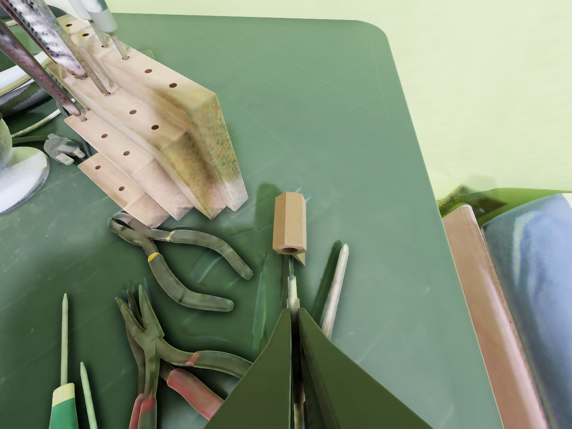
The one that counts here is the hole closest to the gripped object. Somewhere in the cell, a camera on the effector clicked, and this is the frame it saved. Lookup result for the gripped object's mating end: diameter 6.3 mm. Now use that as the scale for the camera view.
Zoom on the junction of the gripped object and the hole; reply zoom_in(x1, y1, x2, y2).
zoom_in(240, 240, 340, 340)
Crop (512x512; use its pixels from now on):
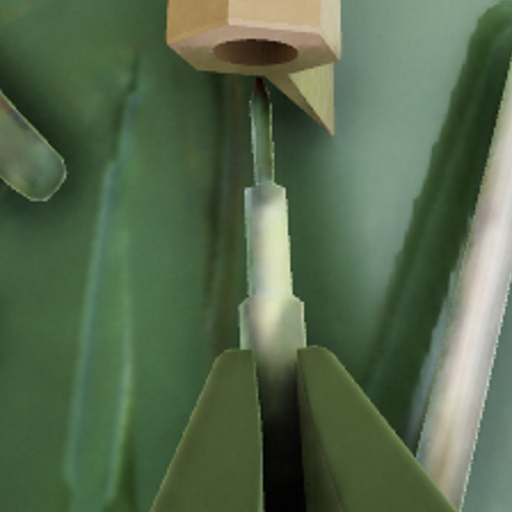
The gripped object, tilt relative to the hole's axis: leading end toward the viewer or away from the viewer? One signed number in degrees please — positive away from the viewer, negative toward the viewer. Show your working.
If it were straight, the gripped object would be seen about 74° from end-on
It's seen about 72° from end-on
Its tail end leans 74 - 72 = 2° toward the viewer, so its leading end points away from the viewer
=> 2
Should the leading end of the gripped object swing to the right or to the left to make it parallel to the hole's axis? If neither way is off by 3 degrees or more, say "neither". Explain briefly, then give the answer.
Leading end at (259, 77)
30 mm back along its center line: (274, 380)
If it were straight, that would be at (254, 381)
The difference has a component of 20.4 px to the right
At about 10.39 px/mm, that's 20.4 / 10.39 = 2.0 mm
Its tail end leans asin(2.0 / 30) = 4° that way, so its leading end points to the left
=> right
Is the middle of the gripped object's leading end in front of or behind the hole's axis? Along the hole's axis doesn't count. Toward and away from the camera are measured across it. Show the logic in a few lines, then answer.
Leading end at (259, 77), hole at (254, 52)
Gap along the axis ≈ 0.4 mm
Pushed straight in, it lands at (259, 74)
Its miss has a component of 21.4 px away from the viewer
Scale that way ≈ 2.77 px/mm
Offset = 21.4 / 2.77 = 7.7 mm
=> behind
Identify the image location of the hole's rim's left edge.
(210, 51)
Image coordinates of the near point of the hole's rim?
(255, 38)
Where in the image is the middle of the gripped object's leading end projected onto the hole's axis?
(254, 56)
